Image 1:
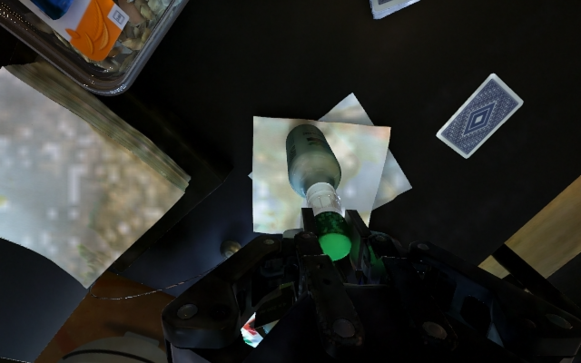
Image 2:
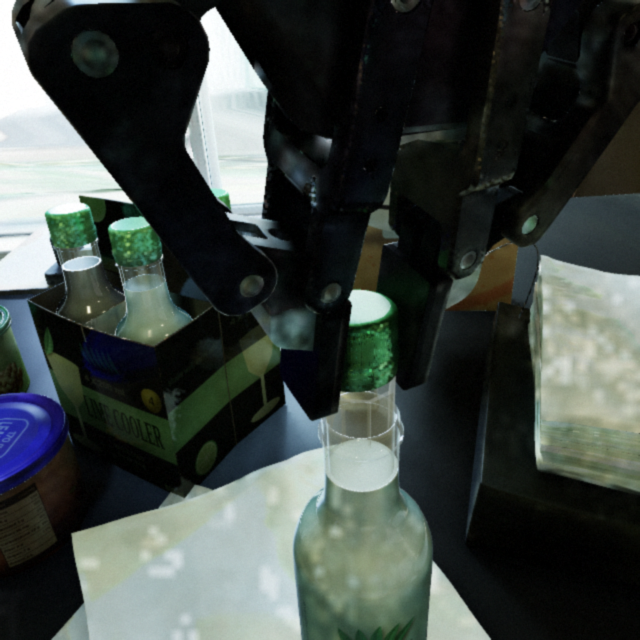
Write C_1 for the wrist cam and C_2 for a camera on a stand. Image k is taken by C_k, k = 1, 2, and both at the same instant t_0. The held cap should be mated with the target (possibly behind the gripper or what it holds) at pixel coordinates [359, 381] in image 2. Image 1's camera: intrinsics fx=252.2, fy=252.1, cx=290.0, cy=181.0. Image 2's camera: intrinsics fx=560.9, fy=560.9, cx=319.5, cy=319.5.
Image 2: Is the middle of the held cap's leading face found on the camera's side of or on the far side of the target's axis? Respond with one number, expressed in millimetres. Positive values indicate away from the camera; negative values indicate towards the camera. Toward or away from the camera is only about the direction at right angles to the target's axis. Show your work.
Image 2: leading end at (353, 367), target at (359, 381)
Image 1: leading end at (327, 226), target at (328, 219)
Let g be the gap along the axis, d the offset away from image 2's camera, and s the offset to the right in image 2
s ≈ -1.6 mm
In image 2 it looks 3.9 mm out along the axis: 0.81 g + 0.58 d = 3.9
In image 1 it looks -1.9 mm across the axis (right is positive): -0.77 d - 0.64 s = -1.9
Solving: g = 2.1 mm, d = 3.8 mm
So: +3.8

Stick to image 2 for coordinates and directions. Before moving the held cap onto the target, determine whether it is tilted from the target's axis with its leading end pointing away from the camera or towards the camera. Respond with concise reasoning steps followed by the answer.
If it were straight, the held cap would be seen about 56° from end-on
It's seen about 57° from end-on
Its rear end leans 57 - 56 = 1° away from the camera, so its leading end points towards the camera
So: Towards

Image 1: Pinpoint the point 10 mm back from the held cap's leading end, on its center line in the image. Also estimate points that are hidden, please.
(329, 236)

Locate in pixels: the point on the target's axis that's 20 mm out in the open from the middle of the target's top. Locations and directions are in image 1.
(334, 239)

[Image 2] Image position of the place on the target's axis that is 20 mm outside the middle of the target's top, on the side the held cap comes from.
(359, 320)

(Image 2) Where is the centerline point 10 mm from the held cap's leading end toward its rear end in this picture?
(353, 337)

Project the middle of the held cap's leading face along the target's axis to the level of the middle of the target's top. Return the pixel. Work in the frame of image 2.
(353, 374)

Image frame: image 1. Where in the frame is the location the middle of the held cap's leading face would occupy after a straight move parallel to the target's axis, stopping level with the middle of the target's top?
(326, 224)
